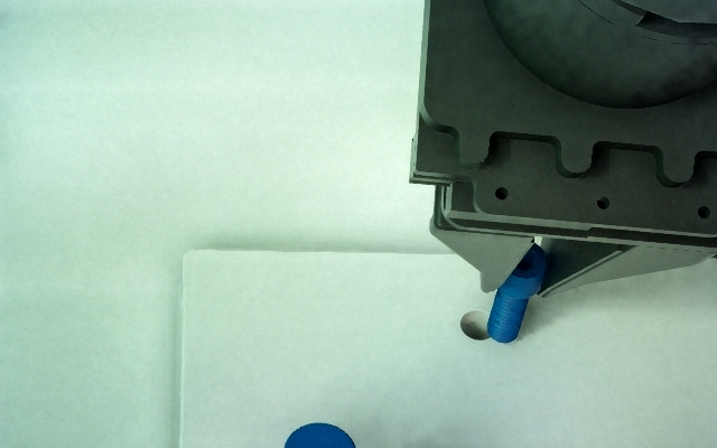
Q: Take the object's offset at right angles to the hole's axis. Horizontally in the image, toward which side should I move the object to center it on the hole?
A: The left.
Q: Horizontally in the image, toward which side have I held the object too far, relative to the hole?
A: The right.
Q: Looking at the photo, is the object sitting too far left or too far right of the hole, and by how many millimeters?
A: Too far right, 6 mm
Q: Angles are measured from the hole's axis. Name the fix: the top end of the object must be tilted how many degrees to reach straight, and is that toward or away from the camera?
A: 4 degrees toward the camera
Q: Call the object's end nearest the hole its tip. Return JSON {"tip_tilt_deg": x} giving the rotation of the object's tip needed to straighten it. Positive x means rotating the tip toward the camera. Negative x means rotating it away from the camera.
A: {"tip_tilt_deg": -4}
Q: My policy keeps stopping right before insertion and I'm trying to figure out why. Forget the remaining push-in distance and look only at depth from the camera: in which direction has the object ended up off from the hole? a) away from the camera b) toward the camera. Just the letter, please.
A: b
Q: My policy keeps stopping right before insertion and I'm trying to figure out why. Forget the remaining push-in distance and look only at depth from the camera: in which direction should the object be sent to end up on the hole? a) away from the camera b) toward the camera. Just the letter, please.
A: a
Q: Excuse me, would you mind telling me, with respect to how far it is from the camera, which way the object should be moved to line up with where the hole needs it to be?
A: Farther from the camera
